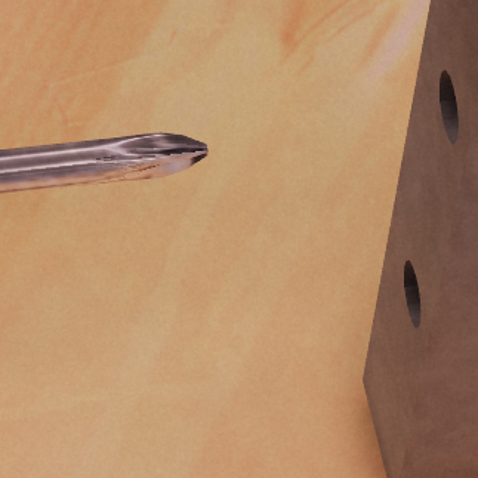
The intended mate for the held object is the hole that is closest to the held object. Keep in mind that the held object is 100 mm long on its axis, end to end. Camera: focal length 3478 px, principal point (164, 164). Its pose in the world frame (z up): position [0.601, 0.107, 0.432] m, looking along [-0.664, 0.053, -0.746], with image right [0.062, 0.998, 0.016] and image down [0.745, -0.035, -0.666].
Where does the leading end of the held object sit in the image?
(207, 149)

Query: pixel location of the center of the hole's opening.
(448, 107)

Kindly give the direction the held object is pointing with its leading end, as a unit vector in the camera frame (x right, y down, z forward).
[0.98, -0.11, 0.16]

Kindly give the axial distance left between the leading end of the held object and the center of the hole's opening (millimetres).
32

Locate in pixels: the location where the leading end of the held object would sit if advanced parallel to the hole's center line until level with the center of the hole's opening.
(446, 118)

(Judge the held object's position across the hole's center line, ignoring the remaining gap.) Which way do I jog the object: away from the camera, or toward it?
toward

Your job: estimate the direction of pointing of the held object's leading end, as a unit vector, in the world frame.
[-0.13, 0.99, -0.04]

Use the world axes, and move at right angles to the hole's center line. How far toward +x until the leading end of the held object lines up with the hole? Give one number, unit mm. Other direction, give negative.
0

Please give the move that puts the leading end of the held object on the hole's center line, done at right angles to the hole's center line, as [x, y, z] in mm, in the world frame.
[0.4, 0.1, 2.7]

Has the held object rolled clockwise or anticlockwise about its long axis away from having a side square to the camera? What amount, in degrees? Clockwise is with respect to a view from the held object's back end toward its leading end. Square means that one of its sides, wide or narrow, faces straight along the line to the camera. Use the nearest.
34.4° anticlockwise

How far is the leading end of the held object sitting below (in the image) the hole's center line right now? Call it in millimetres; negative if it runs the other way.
1

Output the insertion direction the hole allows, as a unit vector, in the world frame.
[-0.13, 0.99, 0.00]

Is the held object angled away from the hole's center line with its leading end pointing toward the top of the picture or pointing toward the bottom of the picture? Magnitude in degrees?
1.4° down
